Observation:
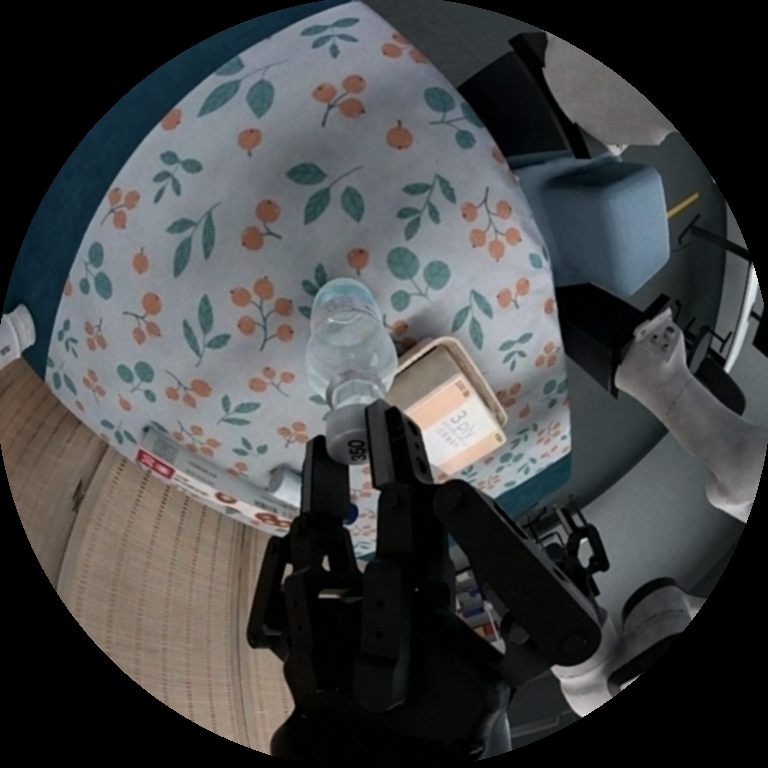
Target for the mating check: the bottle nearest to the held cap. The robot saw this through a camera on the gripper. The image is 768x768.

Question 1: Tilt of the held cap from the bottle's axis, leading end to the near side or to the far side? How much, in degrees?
8° to the near side
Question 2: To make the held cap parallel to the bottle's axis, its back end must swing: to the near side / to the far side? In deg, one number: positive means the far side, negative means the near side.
-8
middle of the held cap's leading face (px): (356, 424)
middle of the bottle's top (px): (359, 414)
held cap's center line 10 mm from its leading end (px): (359, 441)
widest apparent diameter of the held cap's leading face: 63 px
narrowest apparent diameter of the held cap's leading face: 38 px
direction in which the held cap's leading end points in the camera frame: [-0.17, -0.69, 0.70]
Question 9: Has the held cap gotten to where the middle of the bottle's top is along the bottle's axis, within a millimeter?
no
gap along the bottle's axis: 6.4 mm
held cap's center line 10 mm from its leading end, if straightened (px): (359, 439)
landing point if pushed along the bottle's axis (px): (355, 415)
